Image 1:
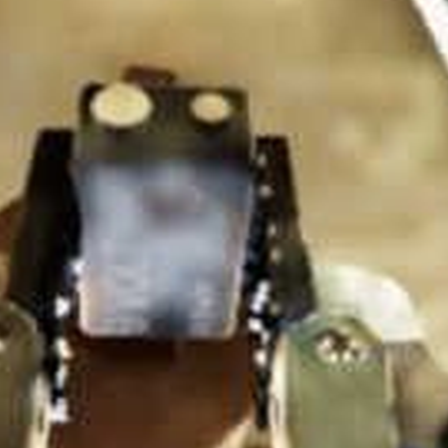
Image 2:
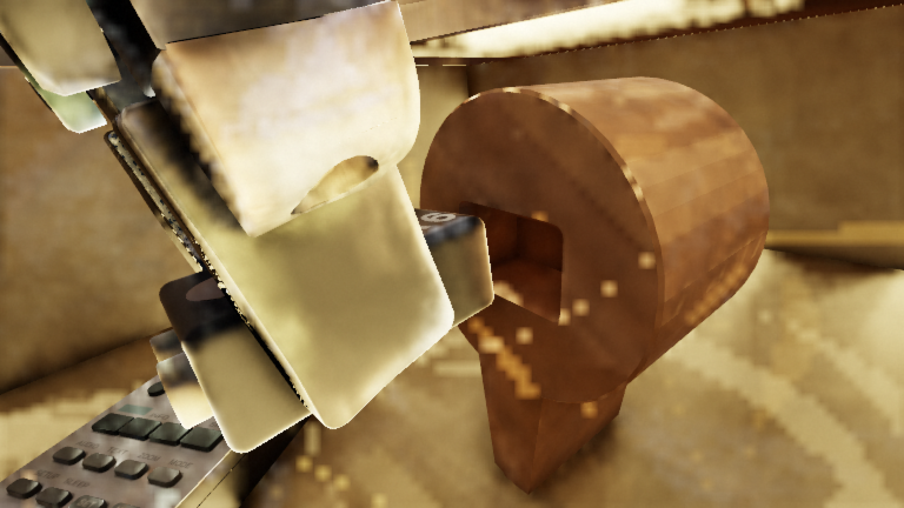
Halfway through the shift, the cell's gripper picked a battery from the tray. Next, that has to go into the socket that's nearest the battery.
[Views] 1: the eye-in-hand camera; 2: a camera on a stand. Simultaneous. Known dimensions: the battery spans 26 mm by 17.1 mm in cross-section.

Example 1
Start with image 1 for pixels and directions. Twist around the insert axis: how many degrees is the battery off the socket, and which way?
5°, counterclockwise
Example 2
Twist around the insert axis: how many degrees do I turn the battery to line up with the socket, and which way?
5°, clockwise
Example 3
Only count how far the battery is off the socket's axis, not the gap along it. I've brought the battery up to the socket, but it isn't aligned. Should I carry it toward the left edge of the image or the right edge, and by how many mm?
The left edge, 8 mm
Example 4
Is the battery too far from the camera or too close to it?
Too close to the camera, by 2 mm.
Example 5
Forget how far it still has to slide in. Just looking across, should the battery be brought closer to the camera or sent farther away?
farther away
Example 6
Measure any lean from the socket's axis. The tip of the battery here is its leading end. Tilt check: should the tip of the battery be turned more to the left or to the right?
left
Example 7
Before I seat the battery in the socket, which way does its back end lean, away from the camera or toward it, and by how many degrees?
Away from the camera, by 2 degrees.
